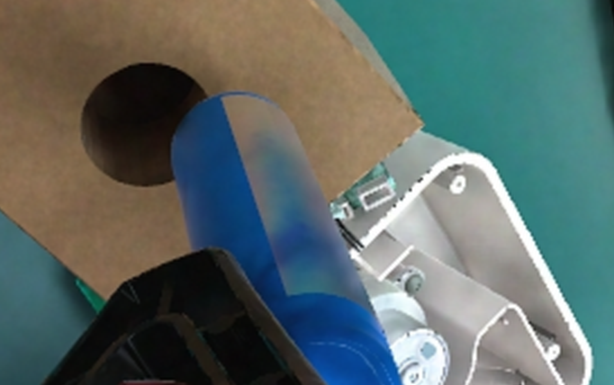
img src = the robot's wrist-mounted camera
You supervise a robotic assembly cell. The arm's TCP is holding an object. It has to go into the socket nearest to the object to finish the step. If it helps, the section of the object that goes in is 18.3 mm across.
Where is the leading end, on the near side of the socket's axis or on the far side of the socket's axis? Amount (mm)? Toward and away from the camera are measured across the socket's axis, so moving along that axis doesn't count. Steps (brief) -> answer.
Leading end at (233, 148), socket at (147, 126)
Gap along the axis ≈ 9.0 mm
Pushed straight in, it lands at (224, 123)
Its miss has a component of 16.6 px to the far side
Scale that way ≈ 6.13 px/mm
Offset = 16.6 / 6.13 = 2.7 mm
Answer: Far side, 2.7 mm

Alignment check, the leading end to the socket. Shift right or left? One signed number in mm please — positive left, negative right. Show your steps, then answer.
Leading end at (233, 148), socket at (147, 126)
Gap along the axis ≈ 9.0 mm
Pushed straight in, it lands at (224, 123)
Its miss has a component of 75.3 px right
Scale that way ≈ 6.7 px/mm
Offset = 75.3 / 6.7 = 11.2 mm
Answer: 11.2

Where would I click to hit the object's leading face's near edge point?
(218, 90)

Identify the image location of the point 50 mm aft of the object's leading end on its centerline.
(293, 333)

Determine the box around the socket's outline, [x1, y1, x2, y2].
[80, 63, 214, 186]

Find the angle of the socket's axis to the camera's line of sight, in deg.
24°

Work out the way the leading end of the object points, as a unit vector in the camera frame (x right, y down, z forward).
[-0.15, -0.46, 0.88]

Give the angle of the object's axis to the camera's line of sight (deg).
25°
